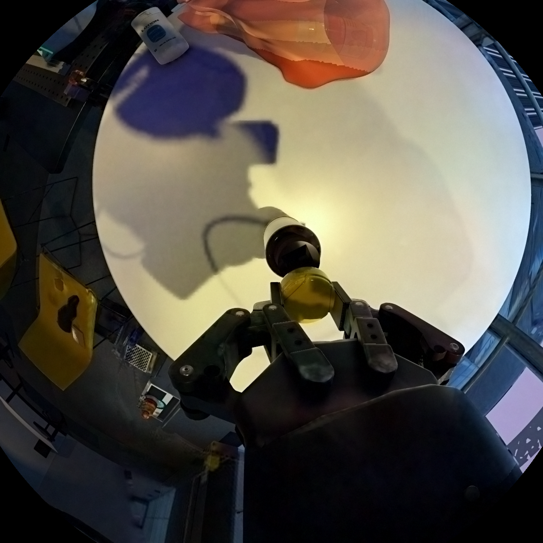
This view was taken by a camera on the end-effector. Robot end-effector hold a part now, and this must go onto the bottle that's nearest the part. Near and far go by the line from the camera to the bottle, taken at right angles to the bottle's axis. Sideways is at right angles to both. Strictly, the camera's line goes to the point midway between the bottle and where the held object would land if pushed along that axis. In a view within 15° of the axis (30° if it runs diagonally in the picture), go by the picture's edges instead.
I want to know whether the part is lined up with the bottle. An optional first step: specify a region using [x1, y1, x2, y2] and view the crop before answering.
[260, 200, 390, 330]
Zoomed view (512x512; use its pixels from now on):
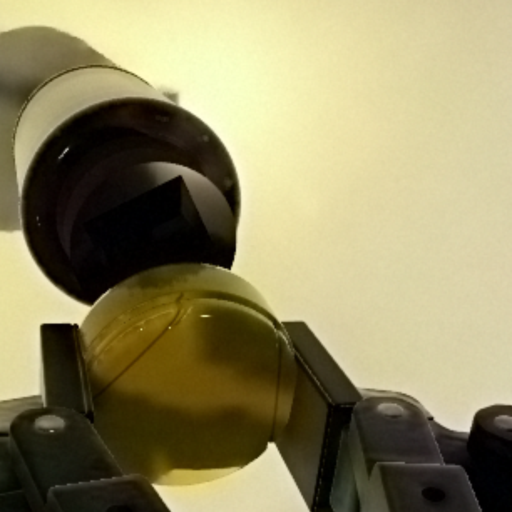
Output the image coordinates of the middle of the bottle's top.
[154, 245]
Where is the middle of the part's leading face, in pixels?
[176, 355]
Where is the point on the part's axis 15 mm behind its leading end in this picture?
[191, 403]
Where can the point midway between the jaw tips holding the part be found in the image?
[170, 368]
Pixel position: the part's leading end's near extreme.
[134, 274]
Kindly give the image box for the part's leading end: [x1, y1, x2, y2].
[71, 262, 278, 437]
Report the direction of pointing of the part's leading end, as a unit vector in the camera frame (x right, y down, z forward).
[-0.05, -0.49, 0.87]
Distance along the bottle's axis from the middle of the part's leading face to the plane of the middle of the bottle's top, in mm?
11 mm
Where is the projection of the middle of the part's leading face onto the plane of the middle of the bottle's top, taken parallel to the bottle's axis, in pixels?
[166, 333]
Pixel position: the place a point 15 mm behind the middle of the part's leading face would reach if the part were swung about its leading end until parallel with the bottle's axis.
[192, 391]
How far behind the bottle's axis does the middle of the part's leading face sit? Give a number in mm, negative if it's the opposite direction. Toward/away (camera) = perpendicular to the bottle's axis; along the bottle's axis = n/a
+18
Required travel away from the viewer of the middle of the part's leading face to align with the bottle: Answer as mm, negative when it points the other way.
-18
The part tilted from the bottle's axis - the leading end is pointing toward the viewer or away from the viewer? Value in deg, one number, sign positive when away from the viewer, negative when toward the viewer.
-9
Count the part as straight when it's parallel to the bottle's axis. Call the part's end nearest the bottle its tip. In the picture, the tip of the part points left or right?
right
